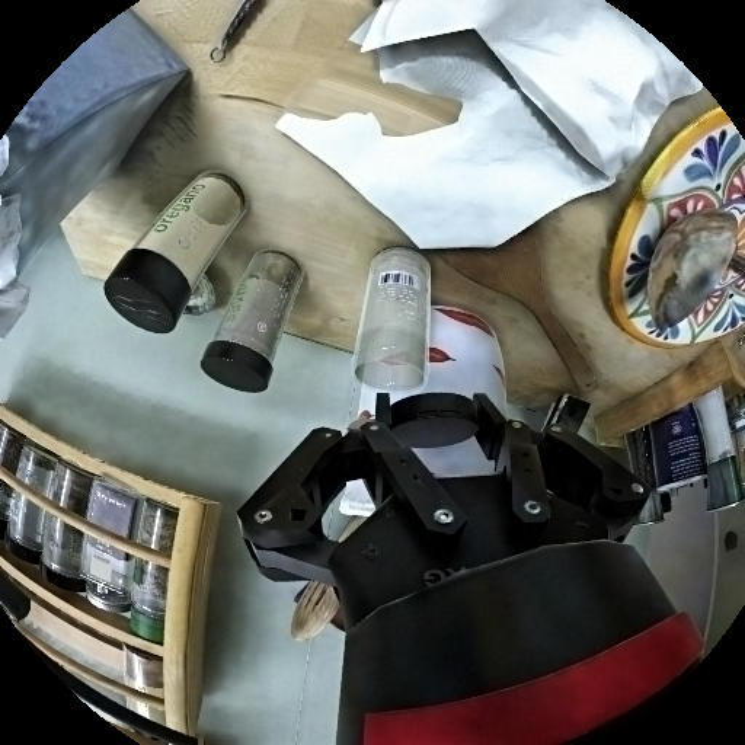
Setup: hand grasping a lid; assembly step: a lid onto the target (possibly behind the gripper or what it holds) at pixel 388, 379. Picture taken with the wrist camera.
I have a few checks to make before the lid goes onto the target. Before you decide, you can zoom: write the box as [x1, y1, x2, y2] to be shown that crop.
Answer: [250, 250, 560, 560]
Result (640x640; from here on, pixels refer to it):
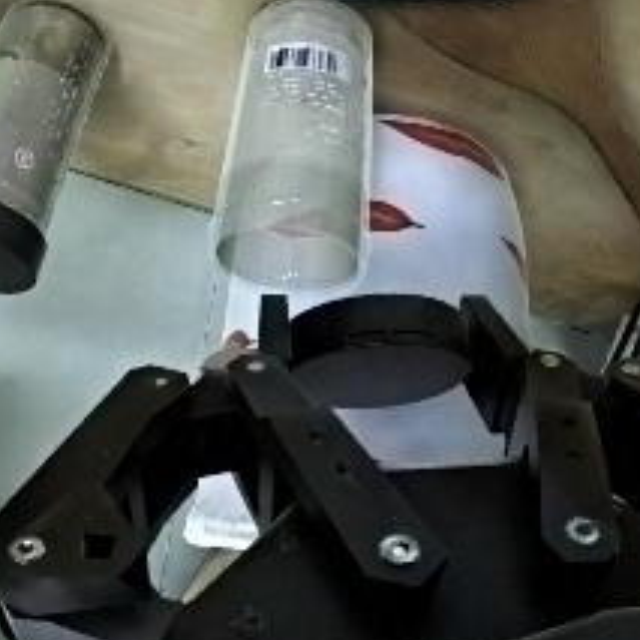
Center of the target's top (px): [286, 266]
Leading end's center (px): [373, 336]
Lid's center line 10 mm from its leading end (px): [375, 371]
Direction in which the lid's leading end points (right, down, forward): [0.01, -0.85, 0.52]
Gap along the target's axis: 20 mm
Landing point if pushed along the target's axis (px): [376, 271]

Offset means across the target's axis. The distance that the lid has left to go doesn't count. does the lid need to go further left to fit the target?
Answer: yes

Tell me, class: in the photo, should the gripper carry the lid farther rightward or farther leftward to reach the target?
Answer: It should carry it farther leftward.

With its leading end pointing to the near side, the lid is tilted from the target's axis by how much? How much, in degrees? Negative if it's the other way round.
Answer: -2.8

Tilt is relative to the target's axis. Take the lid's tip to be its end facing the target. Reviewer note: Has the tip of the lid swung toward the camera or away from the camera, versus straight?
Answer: The tip has swung 2.8° away from the camera.

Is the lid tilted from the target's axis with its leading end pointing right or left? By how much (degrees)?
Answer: Left, 6.7°

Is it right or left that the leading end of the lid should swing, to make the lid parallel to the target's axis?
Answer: Right
